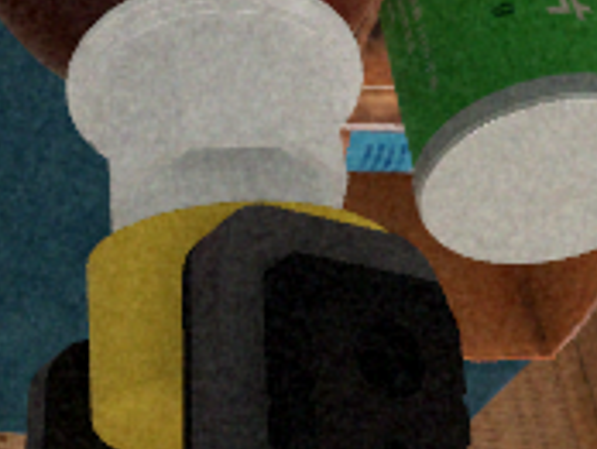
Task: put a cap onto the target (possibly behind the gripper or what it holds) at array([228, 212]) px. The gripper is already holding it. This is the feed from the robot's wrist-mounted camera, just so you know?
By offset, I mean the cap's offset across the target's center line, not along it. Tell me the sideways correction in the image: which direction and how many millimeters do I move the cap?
Left, 0.7 mm
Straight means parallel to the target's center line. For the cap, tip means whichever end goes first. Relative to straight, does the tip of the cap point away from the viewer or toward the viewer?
toward
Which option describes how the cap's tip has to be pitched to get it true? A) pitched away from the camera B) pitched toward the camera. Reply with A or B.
A
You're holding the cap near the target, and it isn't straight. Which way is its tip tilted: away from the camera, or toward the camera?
toward
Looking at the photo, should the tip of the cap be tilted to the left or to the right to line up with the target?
To the left.
